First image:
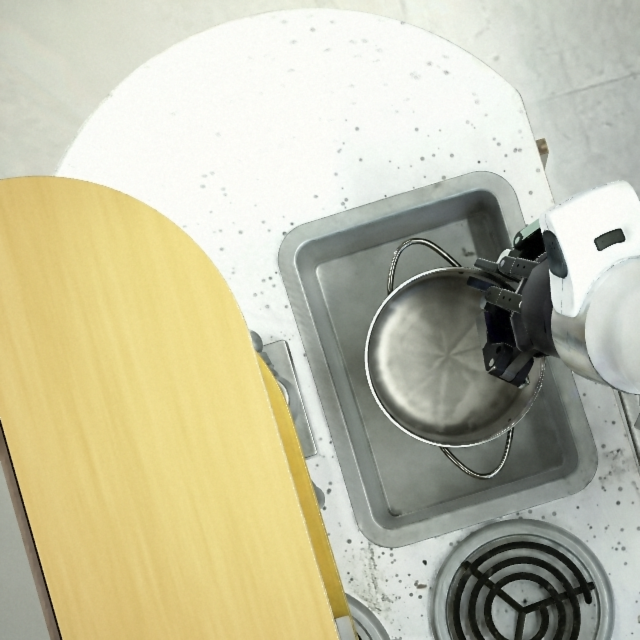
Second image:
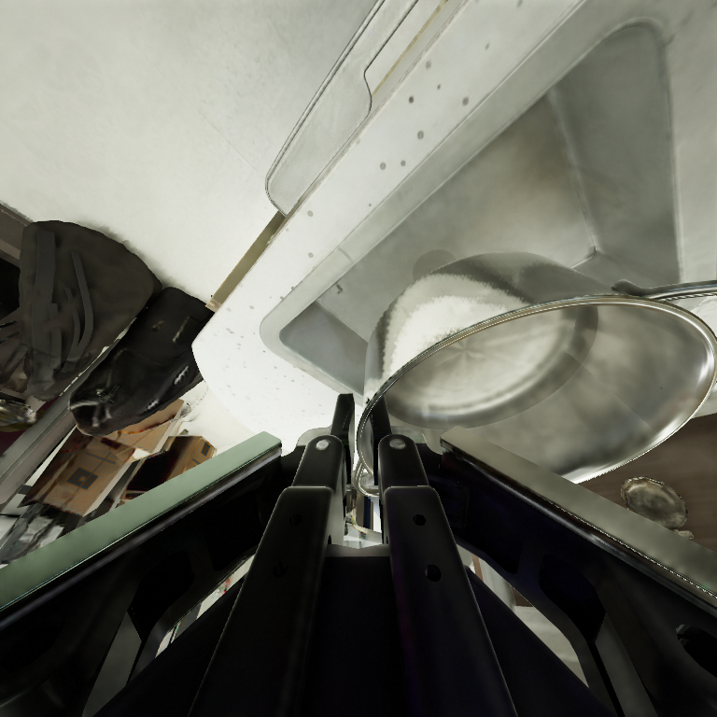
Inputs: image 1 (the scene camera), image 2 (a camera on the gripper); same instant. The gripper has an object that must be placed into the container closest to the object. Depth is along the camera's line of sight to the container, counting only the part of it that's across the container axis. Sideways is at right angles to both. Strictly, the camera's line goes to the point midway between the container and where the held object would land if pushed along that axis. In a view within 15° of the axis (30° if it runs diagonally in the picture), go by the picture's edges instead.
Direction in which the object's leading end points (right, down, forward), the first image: [-0.03, -0.01, 1.00]
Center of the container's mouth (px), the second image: (453, 323)
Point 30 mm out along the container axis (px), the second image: (463, 354)
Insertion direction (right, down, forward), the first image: [0.05, 0.10, 0.99]
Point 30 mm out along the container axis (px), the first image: (435, 354)
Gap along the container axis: 33.2 mm
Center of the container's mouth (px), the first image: (436, 357)
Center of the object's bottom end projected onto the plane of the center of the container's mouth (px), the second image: (453, 314)
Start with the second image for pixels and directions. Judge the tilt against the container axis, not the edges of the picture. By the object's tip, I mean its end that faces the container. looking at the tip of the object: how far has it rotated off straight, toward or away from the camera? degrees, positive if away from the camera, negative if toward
+4.9°
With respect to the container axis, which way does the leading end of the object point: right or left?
Left
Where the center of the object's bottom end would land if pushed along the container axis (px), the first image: (448, 359)
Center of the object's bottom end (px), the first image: (447, 355)
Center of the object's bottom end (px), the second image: (464, 348)
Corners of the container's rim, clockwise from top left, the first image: (290, 246), (492, 183), (583, 470), (379, 533)
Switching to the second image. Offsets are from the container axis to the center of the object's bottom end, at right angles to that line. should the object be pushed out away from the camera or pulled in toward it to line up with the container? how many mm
pushed out away from the camera, 8.8 mm
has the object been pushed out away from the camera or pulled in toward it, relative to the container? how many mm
pulled in toward the camera, 8.8 mm
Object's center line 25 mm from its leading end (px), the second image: (479, 378)
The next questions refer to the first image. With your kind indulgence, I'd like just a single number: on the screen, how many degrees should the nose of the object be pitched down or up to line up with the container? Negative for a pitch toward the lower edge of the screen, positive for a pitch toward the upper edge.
-6.4°
